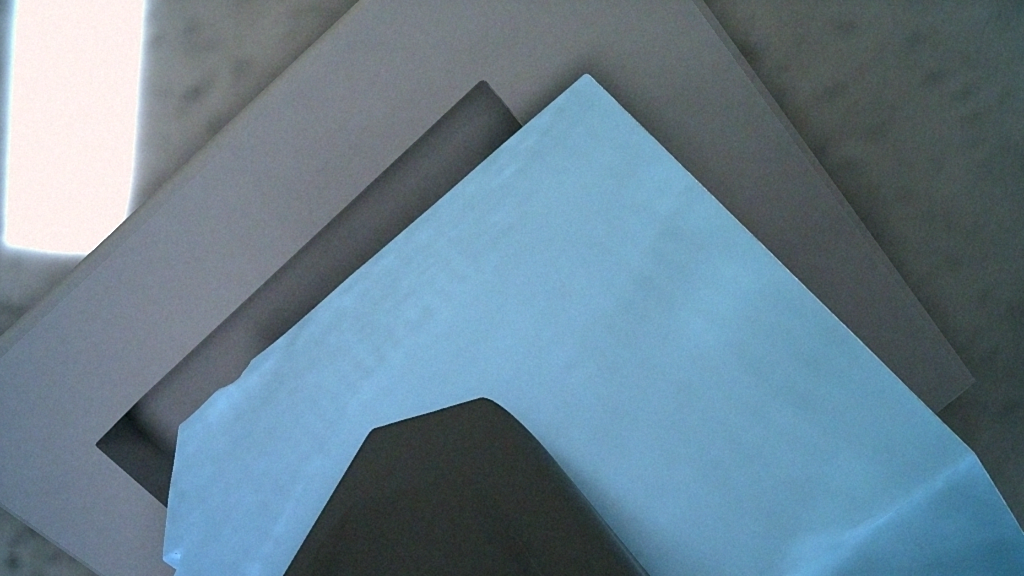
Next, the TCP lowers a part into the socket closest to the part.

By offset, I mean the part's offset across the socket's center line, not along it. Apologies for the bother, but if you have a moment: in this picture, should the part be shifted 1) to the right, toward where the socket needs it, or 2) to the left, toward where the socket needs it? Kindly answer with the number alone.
2
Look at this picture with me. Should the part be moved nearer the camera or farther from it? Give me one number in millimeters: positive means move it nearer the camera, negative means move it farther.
-3.8 mm
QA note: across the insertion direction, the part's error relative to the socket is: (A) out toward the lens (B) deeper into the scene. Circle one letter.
A
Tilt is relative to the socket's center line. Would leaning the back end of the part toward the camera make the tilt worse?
No
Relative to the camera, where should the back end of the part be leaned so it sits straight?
Toward the camera
